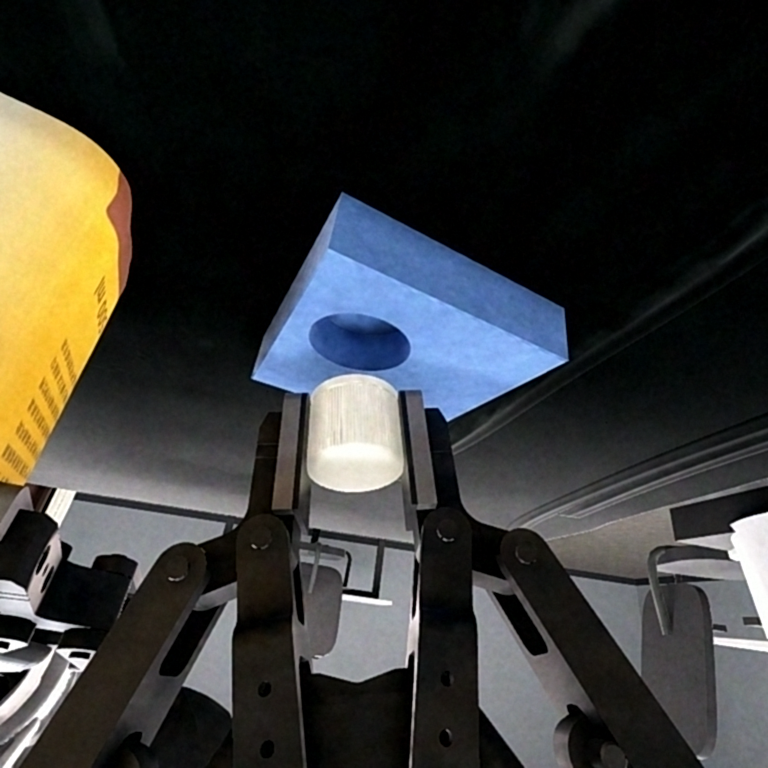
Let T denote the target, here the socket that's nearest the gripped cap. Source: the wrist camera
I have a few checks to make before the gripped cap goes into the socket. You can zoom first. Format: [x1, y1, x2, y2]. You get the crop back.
[250, 190, 530, 470]
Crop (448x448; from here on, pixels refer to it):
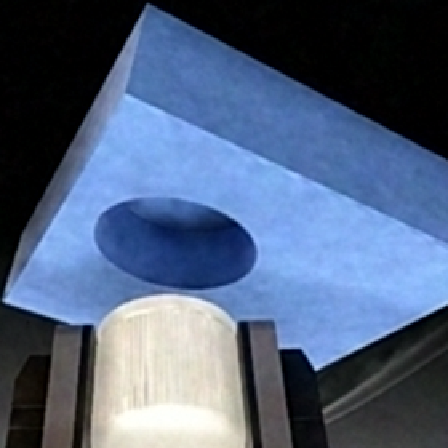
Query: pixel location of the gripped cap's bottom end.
(167, 339)
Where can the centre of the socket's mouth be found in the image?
(175, 248)
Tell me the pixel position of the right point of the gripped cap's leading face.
(236, 343)
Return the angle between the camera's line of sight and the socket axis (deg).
57.8
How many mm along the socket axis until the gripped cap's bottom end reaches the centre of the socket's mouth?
13.1 mm
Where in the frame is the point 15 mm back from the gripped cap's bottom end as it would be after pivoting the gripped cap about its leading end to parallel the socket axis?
(155, 408)
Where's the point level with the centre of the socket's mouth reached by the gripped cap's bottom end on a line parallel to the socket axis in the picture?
(177, 285)
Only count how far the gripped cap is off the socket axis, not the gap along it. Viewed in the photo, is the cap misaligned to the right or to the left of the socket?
Right
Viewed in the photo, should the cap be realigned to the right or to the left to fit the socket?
Left
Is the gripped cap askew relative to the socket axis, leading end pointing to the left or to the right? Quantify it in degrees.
8.7° left
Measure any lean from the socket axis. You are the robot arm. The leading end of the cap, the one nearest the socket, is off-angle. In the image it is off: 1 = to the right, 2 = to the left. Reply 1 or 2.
2
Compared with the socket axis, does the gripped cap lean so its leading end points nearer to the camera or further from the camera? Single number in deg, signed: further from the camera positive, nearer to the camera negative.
12.5
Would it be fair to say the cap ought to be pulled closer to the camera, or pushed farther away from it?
pulled
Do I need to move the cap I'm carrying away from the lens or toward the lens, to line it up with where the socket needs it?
I need to move it toward the lens.
